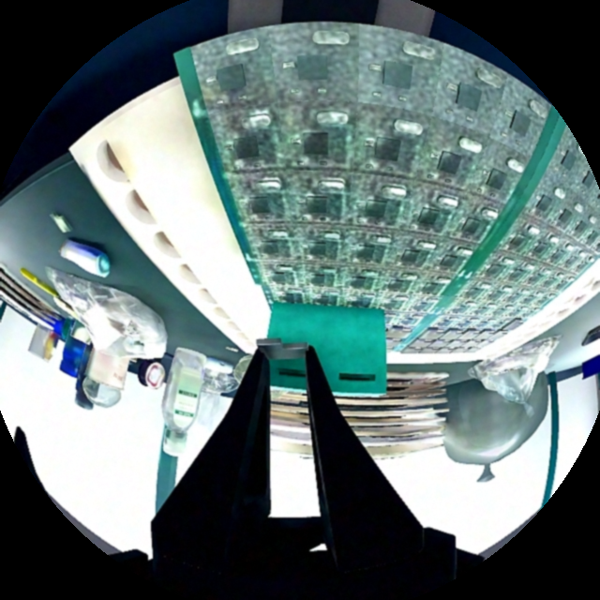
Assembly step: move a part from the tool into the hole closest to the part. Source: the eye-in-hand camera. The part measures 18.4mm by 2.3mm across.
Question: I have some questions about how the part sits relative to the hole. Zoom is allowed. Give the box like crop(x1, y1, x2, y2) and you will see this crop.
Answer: crop(260, 320, 360, 420)
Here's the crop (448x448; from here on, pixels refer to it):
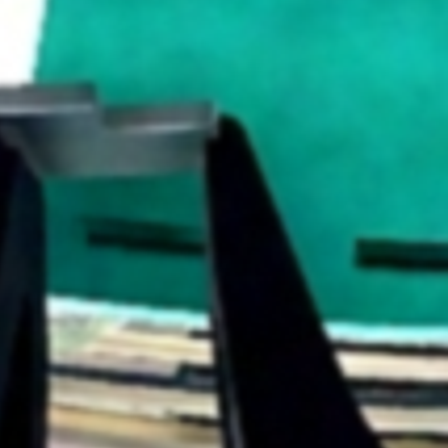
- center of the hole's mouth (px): [153, 237]
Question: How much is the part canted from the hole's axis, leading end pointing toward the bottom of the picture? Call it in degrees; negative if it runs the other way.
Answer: 2
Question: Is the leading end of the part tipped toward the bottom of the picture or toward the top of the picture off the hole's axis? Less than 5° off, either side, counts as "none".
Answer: none
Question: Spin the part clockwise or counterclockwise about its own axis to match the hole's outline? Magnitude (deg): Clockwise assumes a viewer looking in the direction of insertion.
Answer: clockwise, 9°
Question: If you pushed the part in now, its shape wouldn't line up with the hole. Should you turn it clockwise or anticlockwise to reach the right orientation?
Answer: Turn it clockwise.
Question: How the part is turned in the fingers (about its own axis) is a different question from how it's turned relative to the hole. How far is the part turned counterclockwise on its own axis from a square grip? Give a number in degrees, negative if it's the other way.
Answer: 1
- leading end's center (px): [119, 165]
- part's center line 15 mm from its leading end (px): [105, 116]
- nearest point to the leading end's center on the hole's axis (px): [134, 197]
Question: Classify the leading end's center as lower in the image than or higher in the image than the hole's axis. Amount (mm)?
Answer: higher, 3.2 mm
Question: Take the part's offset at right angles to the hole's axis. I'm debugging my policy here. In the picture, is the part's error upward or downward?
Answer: Upward
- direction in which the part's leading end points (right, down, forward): [0.02, 0.51, 0.86]
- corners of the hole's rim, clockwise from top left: [72, 213], [238, 230], [235, 259], [68, 242]
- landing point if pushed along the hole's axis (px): [140, 211]
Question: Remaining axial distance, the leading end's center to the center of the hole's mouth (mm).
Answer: Unclear from nearly end-on: probably 19 to 31 mm. A look from the side would help.
